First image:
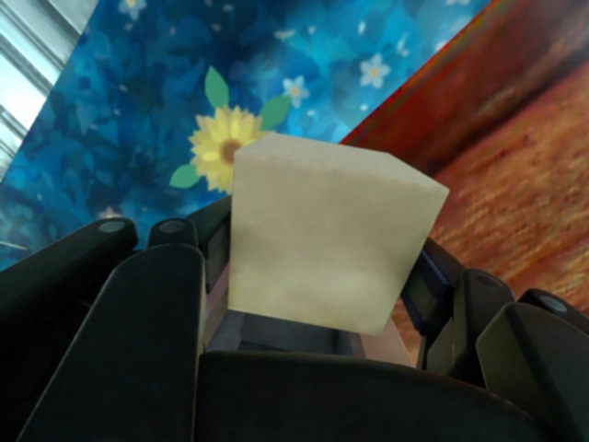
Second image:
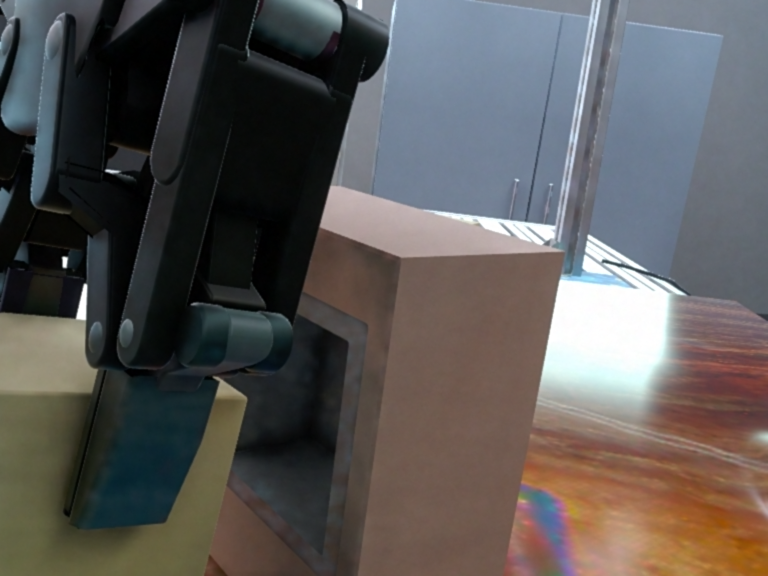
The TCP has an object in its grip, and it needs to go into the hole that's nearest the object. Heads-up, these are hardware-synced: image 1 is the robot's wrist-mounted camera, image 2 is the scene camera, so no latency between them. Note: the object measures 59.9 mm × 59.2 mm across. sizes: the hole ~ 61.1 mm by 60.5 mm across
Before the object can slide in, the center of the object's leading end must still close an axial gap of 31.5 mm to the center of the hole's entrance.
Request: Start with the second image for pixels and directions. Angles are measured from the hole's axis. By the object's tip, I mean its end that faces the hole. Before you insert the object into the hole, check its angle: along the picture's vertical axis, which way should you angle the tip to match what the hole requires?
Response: Up

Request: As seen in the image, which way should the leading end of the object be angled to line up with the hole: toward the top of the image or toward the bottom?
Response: top

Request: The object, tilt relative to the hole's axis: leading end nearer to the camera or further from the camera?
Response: Further

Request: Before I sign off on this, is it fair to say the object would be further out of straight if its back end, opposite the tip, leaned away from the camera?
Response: No

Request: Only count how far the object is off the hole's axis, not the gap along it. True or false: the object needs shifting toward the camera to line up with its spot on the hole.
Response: True

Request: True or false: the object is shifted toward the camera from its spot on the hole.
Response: False

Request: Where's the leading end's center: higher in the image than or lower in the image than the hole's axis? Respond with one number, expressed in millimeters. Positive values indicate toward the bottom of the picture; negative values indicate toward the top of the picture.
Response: 9.4

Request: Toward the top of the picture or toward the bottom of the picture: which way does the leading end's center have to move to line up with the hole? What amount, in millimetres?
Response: Up, 9.4 mm

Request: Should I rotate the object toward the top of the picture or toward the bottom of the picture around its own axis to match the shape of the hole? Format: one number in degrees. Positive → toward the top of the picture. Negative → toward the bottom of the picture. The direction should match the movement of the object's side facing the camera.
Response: -1.3
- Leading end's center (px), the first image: (306,274)
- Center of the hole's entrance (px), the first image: (291,341)
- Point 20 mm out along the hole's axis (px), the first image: (299,307)
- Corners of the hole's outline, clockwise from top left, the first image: (248,293), (344,314), (366,423), (203,386)
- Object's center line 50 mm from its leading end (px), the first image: (328,178)
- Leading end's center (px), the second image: (165,463)
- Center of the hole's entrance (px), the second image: (274,407)
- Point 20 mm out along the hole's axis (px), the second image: (209,419)
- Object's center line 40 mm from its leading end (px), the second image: (2,471)
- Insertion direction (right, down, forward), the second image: [0.77, -0.05, 0.63]
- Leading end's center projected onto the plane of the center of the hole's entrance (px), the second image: (269,441)
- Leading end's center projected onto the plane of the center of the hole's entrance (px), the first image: (294,325)
